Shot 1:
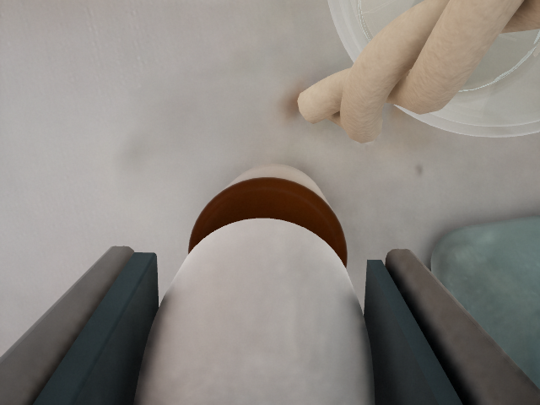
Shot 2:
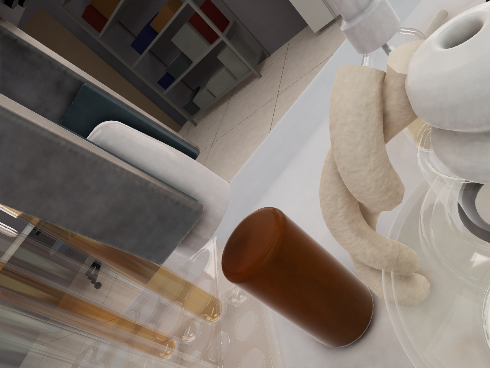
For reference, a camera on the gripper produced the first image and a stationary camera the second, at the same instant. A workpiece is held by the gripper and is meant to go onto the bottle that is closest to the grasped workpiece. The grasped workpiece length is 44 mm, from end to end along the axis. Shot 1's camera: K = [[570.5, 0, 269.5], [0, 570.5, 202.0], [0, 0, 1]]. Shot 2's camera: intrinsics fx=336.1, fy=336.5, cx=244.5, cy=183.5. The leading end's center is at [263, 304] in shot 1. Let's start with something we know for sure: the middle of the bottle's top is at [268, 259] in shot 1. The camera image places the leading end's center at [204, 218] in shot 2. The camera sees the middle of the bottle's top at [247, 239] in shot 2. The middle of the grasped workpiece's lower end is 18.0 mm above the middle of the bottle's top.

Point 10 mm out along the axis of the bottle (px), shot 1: [267, 272]
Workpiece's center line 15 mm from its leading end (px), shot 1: [259, 348]
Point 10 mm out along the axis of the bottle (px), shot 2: [228, 225]
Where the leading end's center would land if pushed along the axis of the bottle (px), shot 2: [240, 244]
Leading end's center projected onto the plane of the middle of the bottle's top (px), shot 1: [265, 277]
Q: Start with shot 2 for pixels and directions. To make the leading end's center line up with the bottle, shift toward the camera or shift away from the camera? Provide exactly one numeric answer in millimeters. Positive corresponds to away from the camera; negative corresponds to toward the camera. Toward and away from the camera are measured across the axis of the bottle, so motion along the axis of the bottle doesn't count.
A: -2.0
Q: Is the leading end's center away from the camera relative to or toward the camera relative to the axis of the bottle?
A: Away
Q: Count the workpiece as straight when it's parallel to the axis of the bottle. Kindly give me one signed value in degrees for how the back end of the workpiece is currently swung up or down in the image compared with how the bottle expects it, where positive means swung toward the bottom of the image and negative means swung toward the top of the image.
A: +5°
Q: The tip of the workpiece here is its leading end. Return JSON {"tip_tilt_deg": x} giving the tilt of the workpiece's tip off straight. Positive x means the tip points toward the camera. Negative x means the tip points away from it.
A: {"tip_tilt_deg": 3}
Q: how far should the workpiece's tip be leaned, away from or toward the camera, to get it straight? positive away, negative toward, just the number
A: +3°
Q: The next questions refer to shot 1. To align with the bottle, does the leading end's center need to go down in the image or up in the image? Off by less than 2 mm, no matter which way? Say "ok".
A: Up
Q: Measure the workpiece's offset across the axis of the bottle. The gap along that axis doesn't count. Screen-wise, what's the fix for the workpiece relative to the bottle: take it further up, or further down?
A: Take it further up on the screen.
